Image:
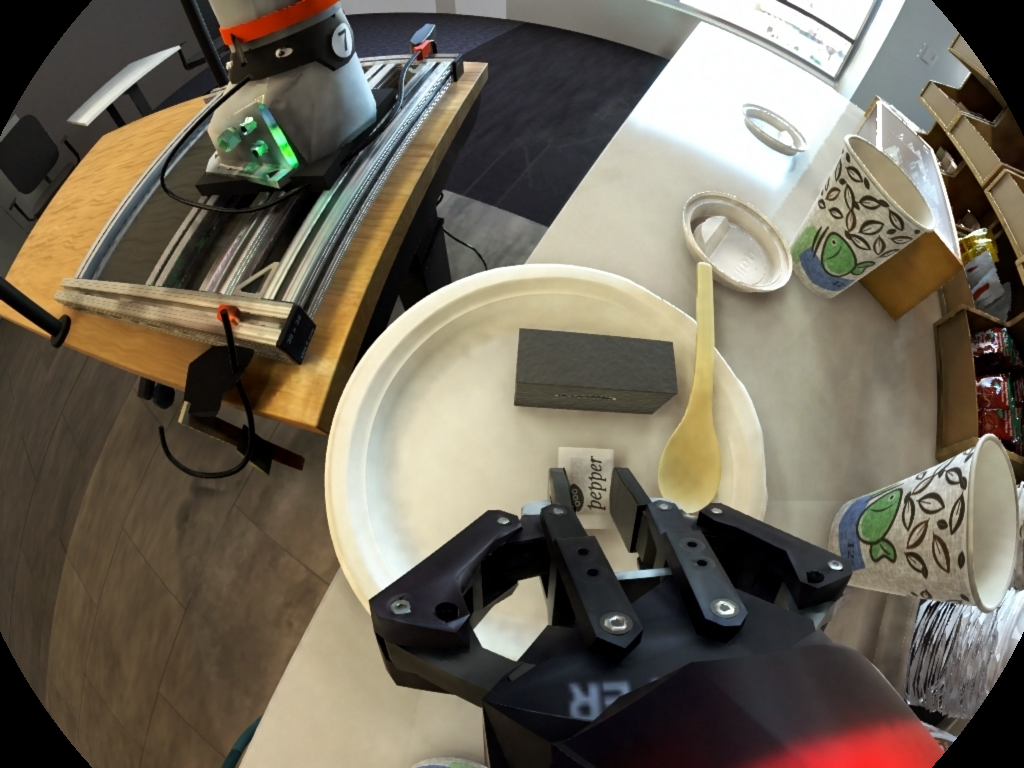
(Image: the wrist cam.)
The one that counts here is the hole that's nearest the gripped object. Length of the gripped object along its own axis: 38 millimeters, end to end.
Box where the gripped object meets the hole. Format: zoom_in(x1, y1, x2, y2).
zoom_in(490, 370, 680, 560)
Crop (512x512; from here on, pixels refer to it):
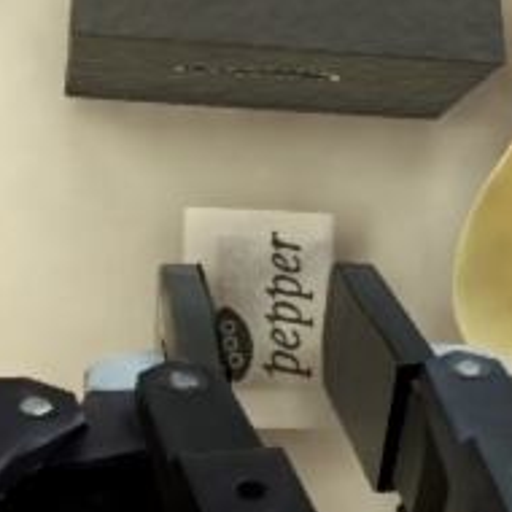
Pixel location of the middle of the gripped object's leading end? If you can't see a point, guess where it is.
(260, 210)
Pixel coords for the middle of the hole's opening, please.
(259, 71)
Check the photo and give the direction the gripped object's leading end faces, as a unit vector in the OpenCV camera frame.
[0.06, -0.90, 0.42]
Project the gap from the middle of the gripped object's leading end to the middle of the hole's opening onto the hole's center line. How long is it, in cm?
2.36 cm
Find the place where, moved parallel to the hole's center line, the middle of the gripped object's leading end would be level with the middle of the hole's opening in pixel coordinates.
(261, 83)
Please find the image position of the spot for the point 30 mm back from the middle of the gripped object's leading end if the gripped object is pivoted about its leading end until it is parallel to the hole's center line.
(255, 382)
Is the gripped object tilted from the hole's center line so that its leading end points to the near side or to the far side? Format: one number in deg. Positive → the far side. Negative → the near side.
4
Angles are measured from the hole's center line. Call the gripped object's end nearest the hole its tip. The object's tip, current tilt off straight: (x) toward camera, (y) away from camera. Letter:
y
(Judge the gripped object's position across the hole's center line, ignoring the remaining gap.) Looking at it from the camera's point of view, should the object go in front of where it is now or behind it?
front
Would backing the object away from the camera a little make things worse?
Yes
